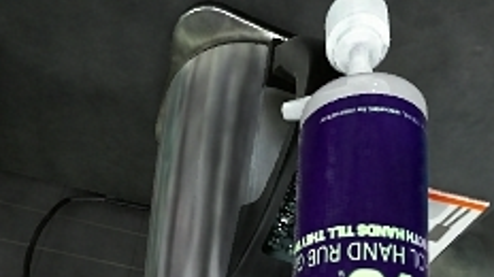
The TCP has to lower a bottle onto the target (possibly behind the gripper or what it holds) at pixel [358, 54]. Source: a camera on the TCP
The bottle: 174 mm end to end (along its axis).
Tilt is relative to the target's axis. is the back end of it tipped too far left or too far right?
left
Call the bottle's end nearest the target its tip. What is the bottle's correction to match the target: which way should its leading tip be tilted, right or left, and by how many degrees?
Left, 3.9 degrees
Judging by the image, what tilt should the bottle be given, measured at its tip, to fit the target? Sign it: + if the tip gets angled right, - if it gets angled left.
-3.9°
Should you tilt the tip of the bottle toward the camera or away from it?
away
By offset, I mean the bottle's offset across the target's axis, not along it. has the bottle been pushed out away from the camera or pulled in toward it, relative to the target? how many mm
pushed out away from the camera, 1.6 mm
